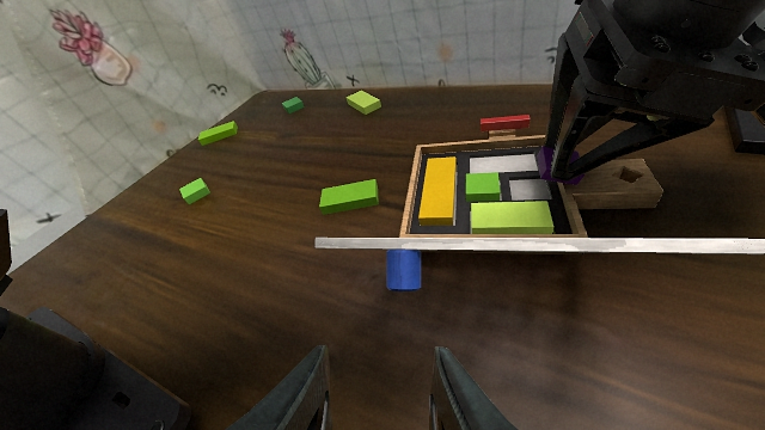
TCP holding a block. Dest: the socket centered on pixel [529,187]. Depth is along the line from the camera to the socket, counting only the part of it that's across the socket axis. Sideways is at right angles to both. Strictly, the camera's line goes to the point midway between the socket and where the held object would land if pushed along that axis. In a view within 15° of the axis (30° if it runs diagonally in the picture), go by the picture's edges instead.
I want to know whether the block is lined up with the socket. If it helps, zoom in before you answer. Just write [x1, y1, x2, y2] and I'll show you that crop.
[480, 110, 630, 260]
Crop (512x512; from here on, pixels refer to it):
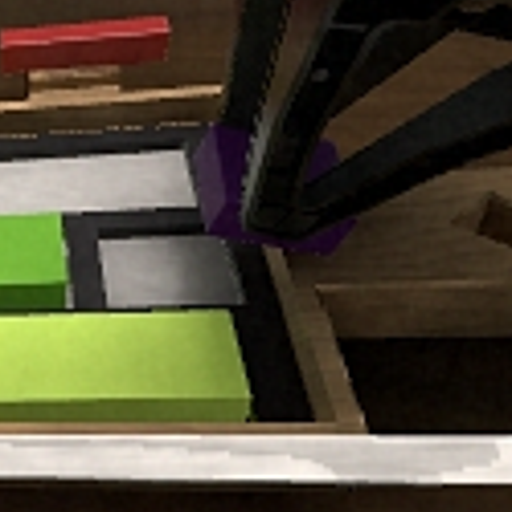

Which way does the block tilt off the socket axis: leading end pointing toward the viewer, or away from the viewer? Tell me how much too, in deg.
2 deg away

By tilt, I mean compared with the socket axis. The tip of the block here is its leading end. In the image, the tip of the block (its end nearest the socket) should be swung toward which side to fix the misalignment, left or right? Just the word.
right

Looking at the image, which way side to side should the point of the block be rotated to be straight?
Right

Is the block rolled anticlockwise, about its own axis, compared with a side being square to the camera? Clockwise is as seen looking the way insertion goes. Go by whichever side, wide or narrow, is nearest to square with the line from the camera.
Yes
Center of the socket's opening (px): [167, 264]
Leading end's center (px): [258, 205]
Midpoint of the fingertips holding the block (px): [265, 177]
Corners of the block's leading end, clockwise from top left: [192, 156], [310, 175], [330, 257], [204, 237]
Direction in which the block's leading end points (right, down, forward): [-0.04, 0.60, 0.80]
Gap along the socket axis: 16 mm
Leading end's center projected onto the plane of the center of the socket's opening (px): [247, 257]
